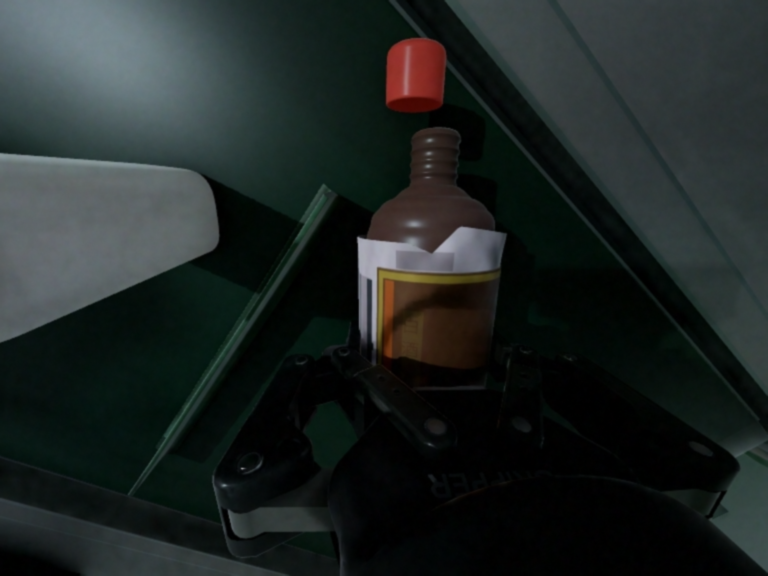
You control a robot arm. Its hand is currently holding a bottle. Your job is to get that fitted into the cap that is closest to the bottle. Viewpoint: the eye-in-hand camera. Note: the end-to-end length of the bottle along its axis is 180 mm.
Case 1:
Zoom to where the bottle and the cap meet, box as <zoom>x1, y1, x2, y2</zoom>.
<zoom>260, 70, 570, 380</zoom>
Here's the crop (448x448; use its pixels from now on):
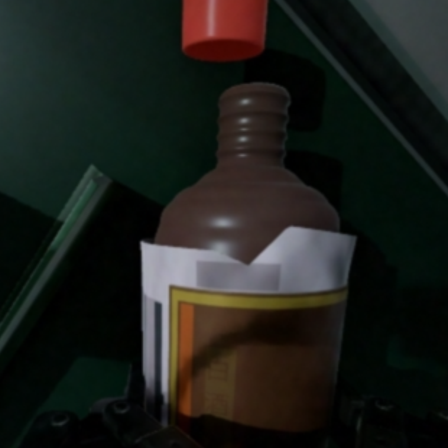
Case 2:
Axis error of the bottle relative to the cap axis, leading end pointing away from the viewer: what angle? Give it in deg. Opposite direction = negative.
9
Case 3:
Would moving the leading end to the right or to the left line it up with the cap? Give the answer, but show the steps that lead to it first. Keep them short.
Leading end at (254, 94), cap at (222, 51)
Gap along the axis ≈ 13.4 mm
Pushed straight in, it lands at (257, 46)
Its miss has a component of 35.0 px to the right
Scale that way ≈ 3.04 px/mm
Offset = 35.0 / 3.04 = 11.5 mm
So: Left
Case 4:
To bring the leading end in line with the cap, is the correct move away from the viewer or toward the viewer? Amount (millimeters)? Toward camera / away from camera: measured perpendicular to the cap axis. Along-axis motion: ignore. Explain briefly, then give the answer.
Leading end at (254, 94), cap at (222, 51)
Gap along the axis ≈ 13.4 mm
Pushed straight in, it lands at (257, 46)
Its miss has a component of 3.6 px toward the viewer
Scale that way ≈ 0.86 px/mm
Offset = 3.6 / 0.86 = 4.2 mm
So: 4.2 mm away
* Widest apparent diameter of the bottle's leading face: 70 px
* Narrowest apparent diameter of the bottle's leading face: 24 px
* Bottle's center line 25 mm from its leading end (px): (249, 173)
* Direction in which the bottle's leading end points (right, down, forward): [0.02, -0.97, -0.24]
